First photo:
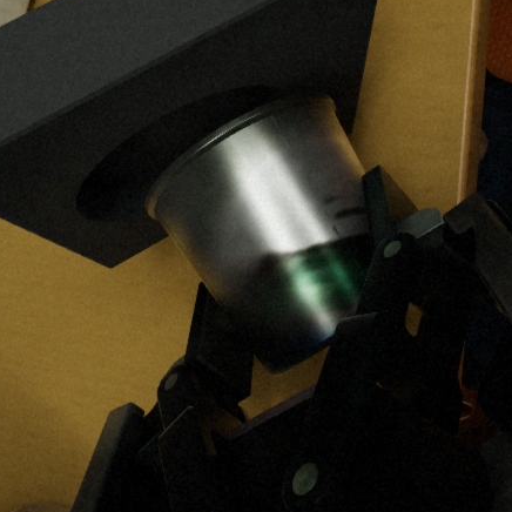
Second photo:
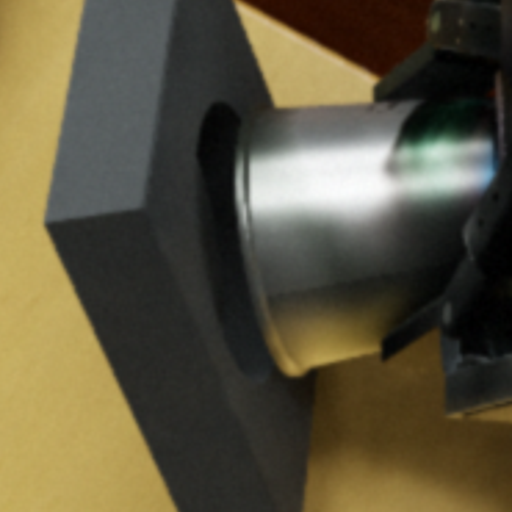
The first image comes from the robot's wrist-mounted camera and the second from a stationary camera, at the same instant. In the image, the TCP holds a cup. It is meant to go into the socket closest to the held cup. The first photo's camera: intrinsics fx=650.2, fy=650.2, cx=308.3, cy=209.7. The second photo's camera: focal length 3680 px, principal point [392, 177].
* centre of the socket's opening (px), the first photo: [188, 158]
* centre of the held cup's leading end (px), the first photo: [242, 158]
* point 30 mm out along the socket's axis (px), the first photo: [238, 245]
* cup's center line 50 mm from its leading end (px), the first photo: [324, 292]
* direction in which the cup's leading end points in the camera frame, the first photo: [-0.52, -0.83, 0.18]
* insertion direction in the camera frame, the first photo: [-0.51, -0.84, 0.19]
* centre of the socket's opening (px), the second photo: [240, 241]
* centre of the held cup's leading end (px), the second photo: [275, 240]
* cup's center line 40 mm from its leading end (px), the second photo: [431, 216]
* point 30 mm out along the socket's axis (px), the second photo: [359, 223]
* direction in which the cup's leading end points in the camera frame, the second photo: [-0.97, 0.15, 0.21]
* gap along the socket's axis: 3.0 mm
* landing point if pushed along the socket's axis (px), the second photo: [263, 241]
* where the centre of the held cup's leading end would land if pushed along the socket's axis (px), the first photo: [237, 150]
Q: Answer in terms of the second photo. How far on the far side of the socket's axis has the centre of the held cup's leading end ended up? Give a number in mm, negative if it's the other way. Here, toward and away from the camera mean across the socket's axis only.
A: +21.0
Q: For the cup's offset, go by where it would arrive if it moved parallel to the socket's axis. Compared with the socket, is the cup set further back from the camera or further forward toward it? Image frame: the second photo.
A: Further back
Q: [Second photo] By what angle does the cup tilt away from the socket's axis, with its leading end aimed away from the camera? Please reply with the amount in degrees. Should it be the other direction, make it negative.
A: -1
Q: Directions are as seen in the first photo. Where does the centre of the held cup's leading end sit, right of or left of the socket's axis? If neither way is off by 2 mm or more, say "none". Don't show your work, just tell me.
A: right
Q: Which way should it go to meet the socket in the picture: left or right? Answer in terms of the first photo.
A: Left
